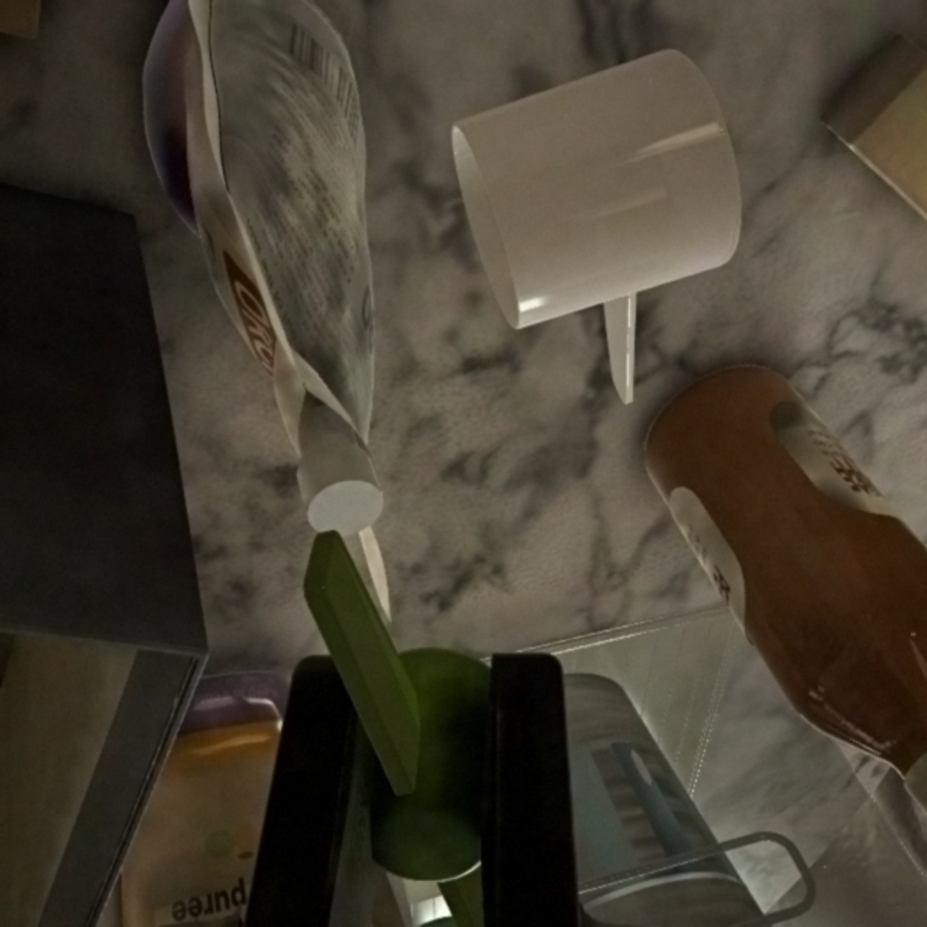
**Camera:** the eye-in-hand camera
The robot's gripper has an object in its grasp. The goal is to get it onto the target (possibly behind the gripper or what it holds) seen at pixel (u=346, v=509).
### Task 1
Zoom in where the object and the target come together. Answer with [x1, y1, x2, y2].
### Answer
[130, 320, 700, 890]
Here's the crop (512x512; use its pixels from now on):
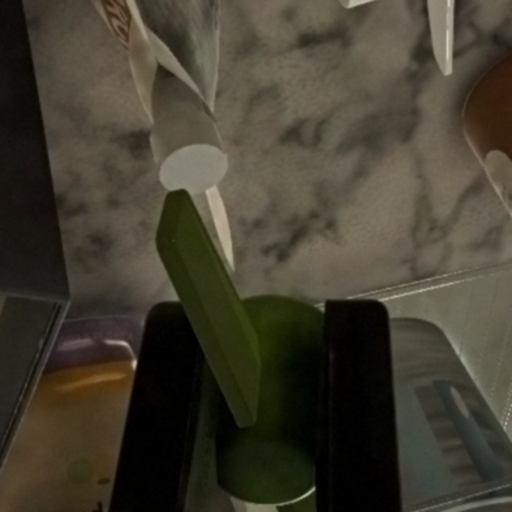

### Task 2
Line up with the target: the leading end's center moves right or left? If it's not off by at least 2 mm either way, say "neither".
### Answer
Left

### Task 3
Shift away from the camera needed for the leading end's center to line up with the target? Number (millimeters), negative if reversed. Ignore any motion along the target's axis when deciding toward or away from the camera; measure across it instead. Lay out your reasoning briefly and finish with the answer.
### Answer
Leading end at (273, 336), target at (194, 170)
Gap along the axis ≈ 26.9 mm
Pushed straight on, it lands at (225, 186)
Its miss has a component of 25.2 px away from the camera
Scale that way ≈ 4.81 px/mm
Offset = 25.2 / 4.81 = 5.2 mm
Answer: -5.2

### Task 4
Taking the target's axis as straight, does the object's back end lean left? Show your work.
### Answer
Leading end at (273, 336)
20 mm back along its center line: (263, 469)
If it were straight, that would be at (320, 481)
The difference has a component of 50.5 px left
At about 9.15 px/mm, that's 50.5 / 9.15 = 5.5 mm
Its back end leans asin(5.5 / 20) = 16° that way, so its leading end points right
Answer: Yes

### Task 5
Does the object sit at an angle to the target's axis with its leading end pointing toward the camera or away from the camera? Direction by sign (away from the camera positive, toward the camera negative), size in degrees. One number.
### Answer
13

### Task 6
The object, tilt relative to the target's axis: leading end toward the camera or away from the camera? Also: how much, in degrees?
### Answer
13 deg away

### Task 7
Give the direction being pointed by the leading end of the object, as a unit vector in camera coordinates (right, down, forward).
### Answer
[0.03, -0.55, 0.84]

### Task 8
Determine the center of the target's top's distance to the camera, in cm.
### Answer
13.9 cm

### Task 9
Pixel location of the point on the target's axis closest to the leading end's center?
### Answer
(239, 322)
